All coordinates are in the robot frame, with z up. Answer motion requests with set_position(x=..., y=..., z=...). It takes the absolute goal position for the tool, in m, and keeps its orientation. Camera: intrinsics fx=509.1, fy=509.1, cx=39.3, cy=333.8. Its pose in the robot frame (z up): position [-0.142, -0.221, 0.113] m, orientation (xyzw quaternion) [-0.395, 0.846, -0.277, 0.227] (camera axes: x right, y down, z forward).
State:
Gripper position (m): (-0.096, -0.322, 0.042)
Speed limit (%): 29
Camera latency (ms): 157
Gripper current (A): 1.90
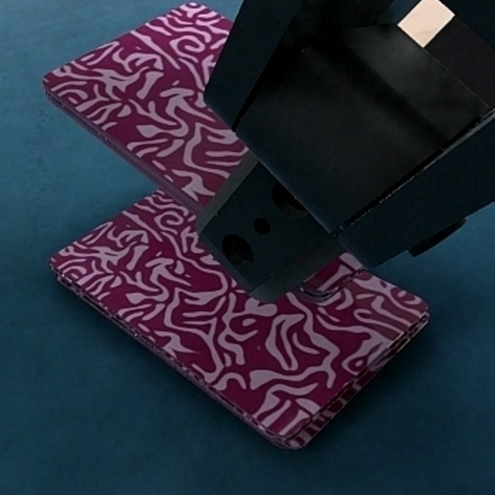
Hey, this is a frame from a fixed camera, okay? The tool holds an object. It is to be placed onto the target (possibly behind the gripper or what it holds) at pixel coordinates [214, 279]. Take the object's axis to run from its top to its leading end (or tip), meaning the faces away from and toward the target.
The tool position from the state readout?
(-0.096, -0.322, 0.042)
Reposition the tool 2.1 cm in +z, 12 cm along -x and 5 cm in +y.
set_position(x=-0.216, y=-0.272, z=0.063)
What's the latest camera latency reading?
157 ms
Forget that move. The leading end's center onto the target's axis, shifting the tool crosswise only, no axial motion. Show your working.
Now at (-0.096, -0.322, 0.042)
Move by (-0.007, 0.012, 0.000)
x: -0.096 - 0.007 = -0.103
y: -0.322 + 0.012 = -0.310
z: 0.042 + 0.000 = 0.042
Answer: set_position(x=-0.103, y=-0.310, z=0.042)
